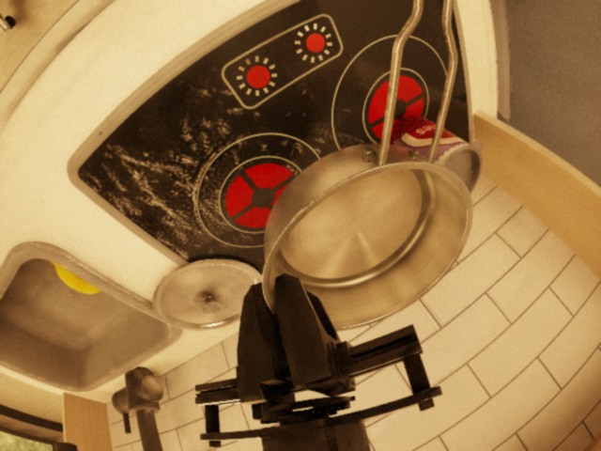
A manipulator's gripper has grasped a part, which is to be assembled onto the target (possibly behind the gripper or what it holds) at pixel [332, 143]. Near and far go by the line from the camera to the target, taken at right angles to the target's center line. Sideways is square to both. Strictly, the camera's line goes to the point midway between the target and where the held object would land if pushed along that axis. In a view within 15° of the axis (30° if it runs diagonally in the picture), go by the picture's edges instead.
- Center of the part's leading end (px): (354, 225)
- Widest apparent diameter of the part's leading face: 172 px
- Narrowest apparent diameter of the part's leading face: 123 px
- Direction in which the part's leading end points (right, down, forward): [-0.23, -0.62, 0.75]
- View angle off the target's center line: 38°
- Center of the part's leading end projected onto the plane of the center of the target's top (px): (302, 163)
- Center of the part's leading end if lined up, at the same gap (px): (393, 197)

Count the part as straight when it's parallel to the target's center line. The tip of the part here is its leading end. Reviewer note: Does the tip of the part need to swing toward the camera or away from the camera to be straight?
The tip needs to swing 7° toward the camera.

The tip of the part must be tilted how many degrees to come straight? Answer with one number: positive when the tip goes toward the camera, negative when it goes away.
+7°

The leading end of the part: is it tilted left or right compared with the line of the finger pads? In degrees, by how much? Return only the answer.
Left, 7°

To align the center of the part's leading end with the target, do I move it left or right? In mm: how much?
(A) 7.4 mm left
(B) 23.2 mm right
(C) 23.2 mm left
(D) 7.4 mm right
B

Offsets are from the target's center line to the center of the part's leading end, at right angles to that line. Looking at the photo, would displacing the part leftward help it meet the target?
No

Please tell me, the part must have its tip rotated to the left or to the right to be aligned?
To the left.

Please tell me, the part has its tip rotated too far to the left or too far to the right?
Too far to the right.
